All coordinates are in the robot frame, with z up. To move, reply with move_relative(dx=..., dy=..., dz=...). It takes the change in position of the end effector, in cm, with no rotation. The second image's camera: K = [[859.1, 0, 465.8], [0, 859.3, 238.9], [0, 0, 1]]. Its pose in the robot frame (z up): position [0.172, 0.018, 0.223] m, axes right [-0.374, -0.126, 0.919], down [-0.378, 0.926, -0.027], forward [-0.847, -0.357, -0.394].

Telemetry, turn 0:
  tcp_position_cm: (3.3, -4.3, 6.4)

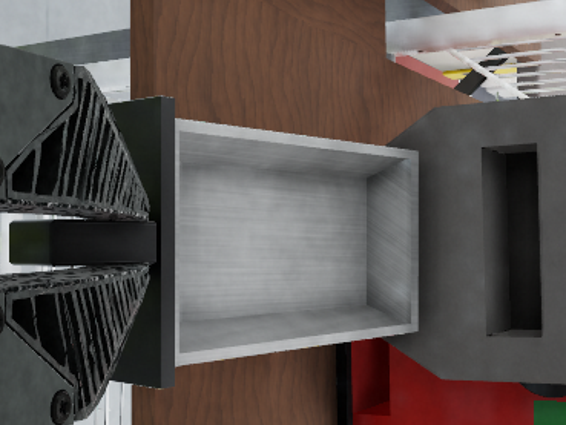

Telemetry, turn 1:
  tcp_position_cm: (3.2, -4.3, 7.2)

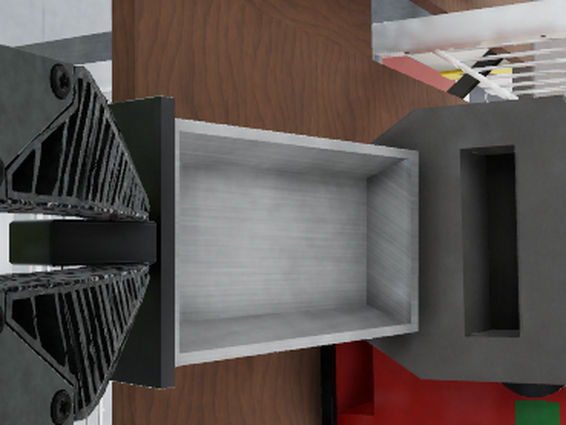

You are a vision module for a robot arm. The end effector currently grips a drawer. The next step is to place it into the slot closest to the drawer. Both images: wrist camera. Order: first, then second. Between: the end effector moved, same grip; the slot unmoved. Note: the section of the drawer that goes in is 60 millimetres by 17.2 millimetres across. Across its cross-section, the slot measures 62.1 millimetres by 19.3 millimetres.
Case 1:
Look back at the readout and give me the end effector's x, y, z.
(3.2, -4.3, 7.2)

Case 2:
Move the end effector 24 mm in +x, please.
move_relative(dx=2.4, dy=0.0, dz=0.0)

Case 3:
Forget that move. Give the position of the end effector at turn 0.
(3.3, -4.3, 6.4)
